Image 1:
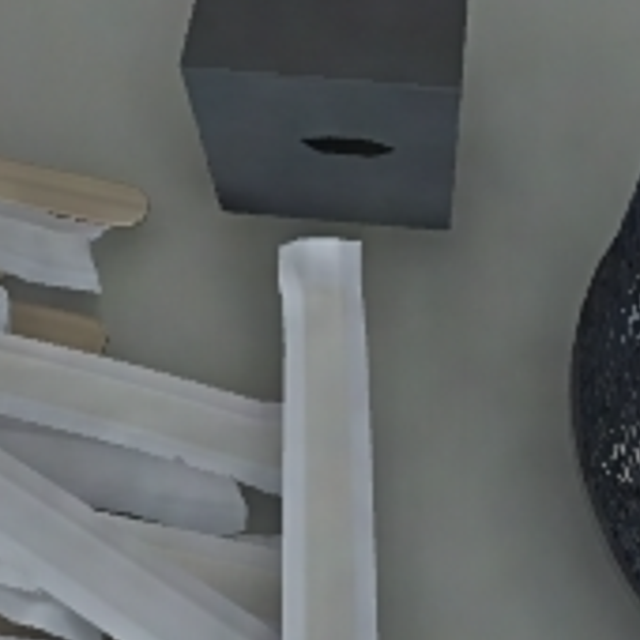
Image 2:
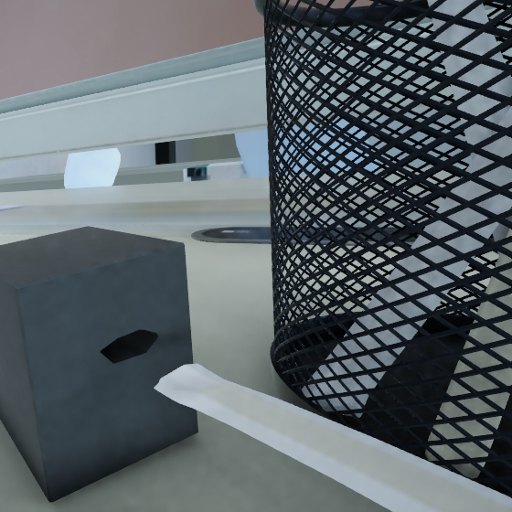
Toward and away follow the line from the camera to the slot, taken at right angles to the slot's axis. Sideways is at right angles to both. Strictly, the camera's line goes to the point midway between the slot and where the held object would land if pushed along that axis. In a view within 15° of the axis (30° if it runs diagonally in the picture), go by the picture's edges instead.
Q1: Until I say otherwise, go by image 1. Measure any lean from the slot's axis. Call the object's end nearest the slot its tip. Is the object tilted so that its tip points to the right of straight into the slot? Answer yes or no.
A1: no
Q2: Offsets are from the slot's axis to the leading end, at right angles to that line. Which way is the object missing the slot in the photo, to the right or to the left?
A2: It's missing it to the left.
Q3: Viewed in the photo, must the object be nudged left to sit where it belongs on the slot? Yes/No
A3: No
